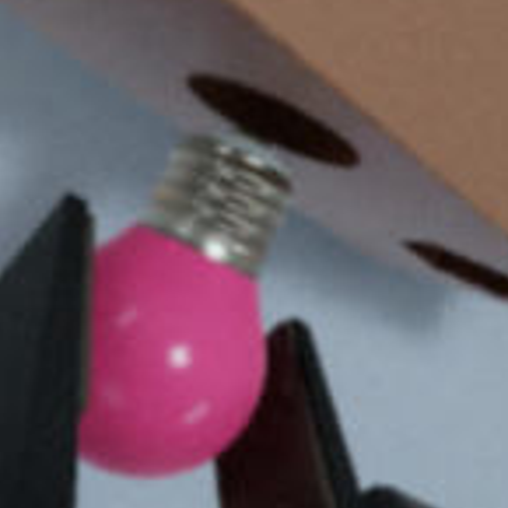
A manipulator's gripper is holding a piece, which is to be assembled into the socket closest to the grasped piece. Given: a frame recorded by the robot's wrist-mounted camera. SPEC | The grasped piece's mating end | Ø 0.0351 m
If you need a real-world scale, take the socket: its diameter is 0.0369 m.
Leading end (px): [253, 133]
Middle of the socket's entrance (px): [271, 122]
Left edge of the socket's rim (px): [185, 80]
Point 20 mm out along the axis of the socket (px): [225, 214]
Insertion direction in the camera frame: [0.45, -0.88, 0.12]
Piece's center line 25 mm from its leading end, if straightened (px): [193, 252]
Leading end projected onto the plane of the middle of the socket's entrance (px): [263, 114]
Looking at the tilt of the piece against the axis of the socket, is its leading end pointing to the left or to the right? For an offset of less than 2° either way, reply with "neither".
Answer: neither
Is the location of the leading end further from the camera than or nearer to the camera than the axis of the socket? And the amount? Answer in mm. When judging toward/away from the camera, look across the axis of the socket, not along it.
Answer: Unclear from this view: probably between 10.0 mm nearer and 3.0 mm further. I'd look again from closer, or from another side.
